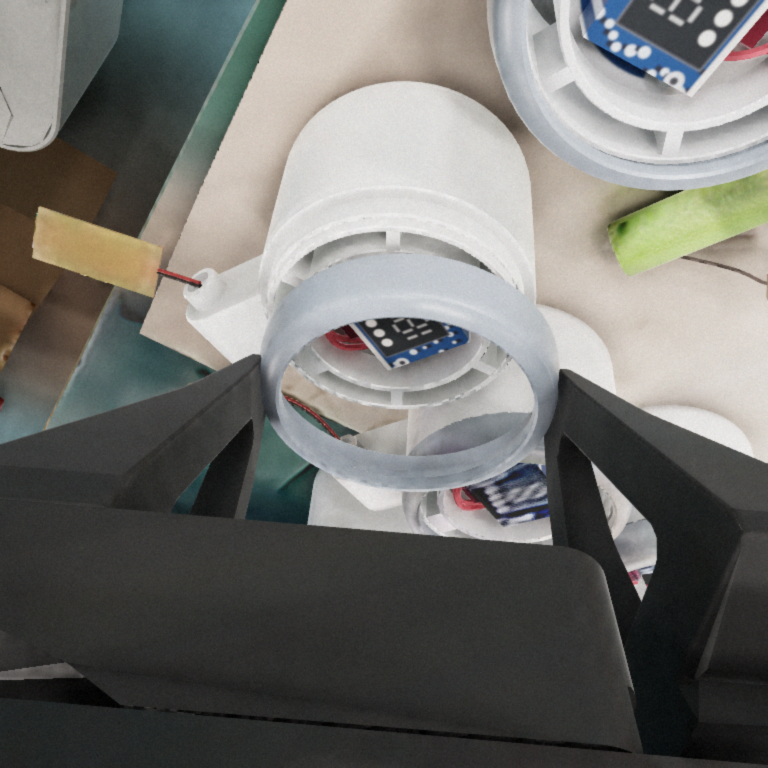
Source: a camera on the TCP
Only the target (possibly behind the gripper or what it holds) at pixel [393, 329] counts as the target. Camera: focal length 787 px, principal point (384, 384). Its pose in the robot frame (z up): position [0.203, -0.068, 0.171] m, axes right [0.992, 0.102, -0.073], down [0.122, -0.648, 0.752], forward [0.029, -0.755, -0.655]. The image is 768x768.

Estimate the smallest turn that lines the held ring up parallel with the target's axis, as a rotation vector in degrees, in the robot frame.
[2, 0, 0]
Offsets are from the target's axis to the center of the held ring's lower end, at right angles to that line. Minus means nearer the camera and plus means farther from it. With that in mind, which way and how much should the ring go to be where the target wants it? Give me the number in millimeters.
-5.9 mm
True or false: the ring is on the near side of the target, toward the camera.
False
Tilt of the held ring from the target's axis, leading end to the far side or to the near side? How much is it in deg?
2° to the far side
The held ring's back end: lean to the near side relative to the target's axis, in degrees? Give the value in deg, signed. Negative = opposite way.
2
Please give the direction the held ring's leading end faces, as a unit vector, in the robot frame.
[0.00, -0.03, -1.00]
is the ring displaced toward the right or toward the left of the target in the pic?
toward the right
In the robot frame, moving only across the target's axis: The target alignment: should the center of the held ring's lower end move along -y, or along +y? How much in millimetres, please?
5.7 mm +y
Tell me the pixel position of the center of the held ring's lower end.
(408, 370)
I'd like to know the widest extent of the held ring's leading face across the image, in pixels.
296
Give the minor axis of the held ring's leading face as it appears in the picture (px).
206
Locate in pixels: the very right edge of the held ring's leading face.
(555, 382)
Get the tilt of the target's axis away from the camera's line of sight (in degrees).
45
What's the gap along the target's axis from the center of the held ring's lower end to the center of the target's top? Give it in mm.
5.3 mm
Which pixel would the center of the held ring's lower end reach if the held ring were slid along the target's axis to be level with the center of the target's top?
(410, 351)
